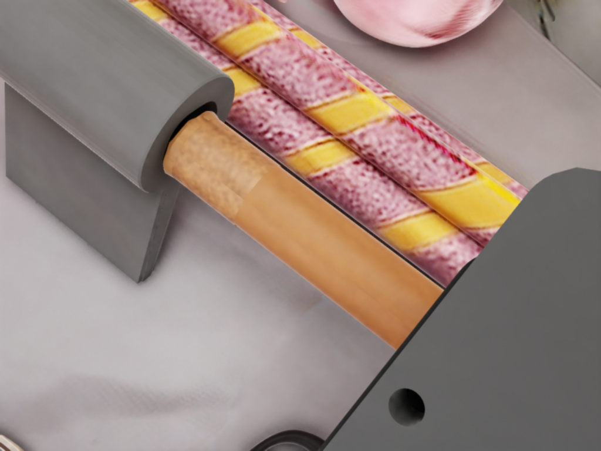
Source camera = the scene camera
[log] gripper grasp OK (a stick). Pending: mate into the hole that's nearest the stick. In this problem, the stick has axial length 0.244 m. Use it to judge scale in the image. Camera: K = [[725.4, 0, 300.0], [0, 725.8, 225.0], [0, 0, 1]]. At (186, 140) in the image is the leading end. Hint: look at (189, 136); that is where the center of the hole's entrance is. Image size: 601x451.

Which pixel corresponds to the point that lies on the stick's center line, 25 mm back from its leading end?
(265, 201)
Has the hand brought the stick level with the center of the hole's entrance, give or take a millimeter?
yes
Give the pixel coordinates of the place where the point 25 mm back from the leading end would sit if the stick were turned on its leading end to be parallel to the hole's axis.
(265, 201)
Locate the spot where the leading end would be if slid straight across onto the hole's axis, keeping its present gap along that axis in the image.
(191, 137)
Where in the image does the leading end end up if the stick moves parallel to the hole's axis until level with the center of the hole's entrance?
(184, 139)
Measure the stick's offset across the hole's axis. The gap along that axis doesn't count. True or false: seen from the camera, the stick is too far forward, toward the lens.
True
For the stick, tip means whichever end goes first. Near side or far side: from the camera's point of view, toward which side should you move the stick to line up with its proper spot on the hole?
Far side
